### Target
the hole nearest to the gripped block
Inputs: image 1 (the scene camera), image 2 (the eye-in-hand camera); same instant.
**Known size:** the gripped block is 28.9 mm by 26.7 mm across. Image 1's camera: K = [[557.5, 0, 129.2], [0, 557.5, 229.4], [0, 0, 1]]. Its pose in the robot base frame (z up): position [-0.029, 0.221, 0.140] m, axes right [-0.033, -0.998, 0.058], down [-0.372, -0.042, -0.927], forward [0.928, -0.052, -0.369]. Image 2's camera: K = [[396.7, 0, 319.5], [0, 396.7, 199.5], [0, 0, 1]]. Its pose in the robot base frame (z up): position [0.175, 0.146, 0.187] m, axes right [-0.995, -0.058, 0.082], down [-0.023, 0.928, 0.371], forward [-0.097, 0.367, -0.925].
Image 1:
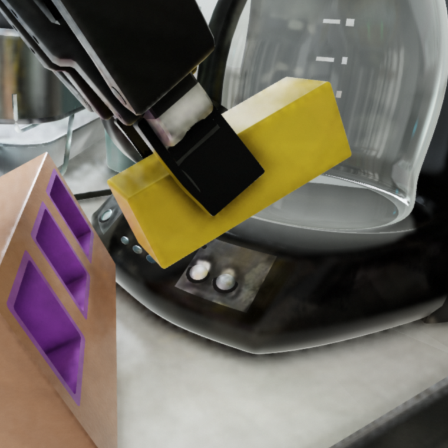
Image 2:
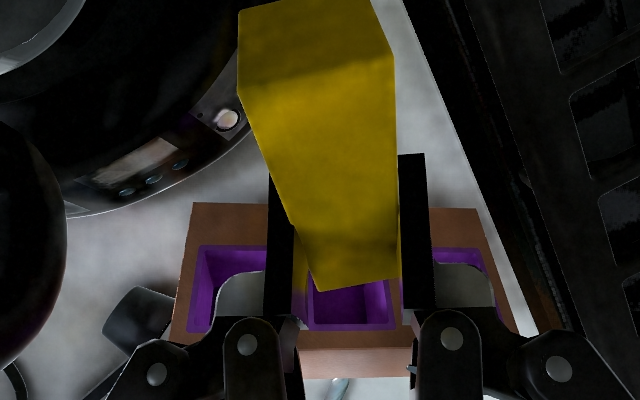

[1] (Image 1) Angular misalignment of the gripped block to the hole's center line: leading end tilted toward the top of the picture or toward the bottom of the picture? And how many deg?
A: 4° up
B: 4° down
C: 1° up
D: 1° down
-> B
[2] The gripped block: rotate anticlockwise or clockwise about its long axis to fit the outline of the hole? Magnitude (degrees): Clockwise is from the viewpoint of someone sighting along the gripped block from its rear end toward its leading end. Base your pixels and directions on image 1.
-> 4° clockwise
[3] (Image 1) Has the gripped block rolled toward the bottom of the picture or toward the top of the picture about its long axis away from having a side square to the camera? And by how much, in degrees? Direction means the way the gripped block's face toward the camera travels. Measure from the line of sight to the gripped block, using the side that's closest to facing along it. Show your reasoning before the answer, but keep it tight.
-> Across its leading end, its midline runs from x=115, y=189 to x=150, y=256
Square to the camera, that would run from x=112, y=188 to x=154, y=260
So it's rolled about 25° toward the bottom of the picture
Final answer: 25° down
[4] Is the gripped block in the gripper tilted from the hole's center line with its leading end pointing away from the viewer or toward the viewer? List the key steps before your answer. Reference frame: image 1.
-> If it were straight, the gripped block would be seen about 82° from end-on
It's seen about 97° from end-on
Its rear end leans 97 - 82 = 15° away from the viewer, so its leading end points toward the viewer
Final answer: toward
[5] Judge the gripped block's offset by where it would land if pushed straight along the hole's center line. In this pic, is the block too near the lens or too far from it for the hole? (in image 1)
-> Too far
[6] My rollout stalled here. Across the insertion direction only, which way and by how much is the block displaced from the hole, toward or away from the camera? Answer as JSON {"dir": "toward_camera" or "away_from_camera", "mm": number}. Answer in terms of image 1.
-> {"dir": "away_from_camera", "mm": 3.4}
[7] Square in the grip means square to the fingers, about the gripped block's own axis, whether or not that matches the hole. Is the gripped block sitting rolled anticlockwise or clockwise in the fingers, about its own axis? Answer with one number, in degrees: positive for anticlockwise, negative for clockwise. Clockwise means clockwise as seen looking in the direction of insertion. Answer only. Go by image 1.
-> 9
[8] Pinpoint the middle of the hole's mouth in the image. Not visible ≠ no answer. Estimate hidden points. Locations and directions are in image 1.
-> x=63, y=257
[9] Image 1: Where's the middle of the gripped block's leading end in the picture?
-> x=133, y=224
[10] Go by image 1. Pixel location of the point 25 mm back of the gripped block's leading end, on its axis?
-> x=194, y=188
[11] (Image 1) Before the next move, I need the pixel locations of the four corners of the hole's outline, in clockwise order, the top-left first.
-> x=45, y=208, x=86, y=273, x=83, y=311, x=35, y=238
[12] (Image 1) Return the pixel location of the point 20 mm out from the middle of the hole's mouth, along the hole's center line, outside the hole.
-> x=114, y=232
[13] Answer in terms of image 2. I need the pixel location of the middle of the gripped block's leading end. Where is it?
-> x=351, y=247
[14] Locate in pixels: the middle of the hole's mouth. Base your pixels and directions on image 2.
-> x=348, y=285
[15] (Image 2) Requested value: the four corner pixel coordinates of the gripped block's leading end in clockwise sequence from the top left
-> x=308, y=220, x=381, y=206, x=401, y=278, x=318, y=293
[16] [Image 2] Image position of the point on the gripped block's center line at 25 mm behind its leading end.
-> x=342, y=202
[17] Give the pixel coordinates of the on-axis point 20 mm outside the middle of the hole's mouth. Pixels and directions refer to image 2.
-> x=357, y=261
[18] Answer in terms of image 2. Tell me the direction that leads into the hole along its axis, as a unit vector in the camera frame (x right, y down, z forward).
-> [-0.10, 0.60, 0.79]
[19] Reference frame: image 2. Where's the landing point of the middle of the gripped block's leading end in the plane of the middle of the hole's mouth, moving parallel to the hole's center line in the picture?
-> x=340, y=281
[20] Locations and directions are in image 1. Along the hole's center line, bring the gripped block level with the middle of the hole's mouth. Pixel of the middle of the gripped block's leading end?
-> x=66, y=257
